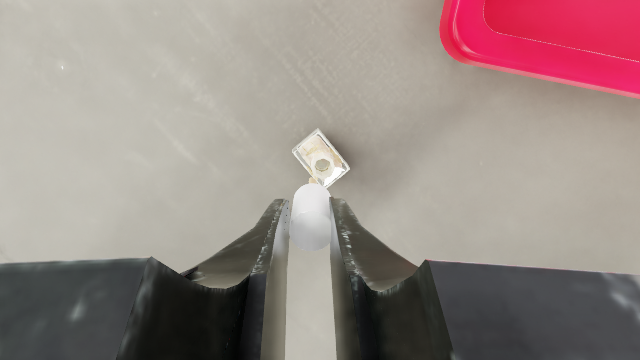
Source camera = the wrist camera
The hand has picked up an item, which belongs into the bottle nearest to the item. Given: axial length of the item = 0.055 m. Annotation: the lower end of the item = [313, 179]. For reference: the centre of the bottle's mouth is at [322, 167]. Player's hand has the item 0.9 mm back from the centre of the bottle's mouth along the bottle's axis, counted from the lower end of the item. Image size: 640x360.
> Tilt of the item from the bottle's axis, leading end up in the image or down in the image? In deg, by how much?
9 deg up
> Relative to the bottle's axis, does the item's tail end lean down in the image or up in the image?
down
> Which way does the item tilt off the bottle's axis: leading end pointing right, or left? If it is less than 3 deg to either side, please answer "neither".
neither
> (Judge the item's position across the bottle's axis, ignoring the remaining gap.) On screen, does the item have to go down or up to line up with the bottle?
Up
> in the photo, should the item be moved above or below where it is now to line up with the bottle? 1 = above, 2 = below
1
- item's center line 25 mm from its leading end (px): [312, 199]
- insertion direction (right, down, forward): [-0.02, -0.16, 0.99]
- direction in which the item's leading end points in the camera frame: [-0.01, -0.31, 0.95]
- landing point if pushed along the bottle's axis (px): [313, 179]
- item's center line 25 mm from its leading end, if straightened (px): [313, 189]
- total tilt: 9 deg
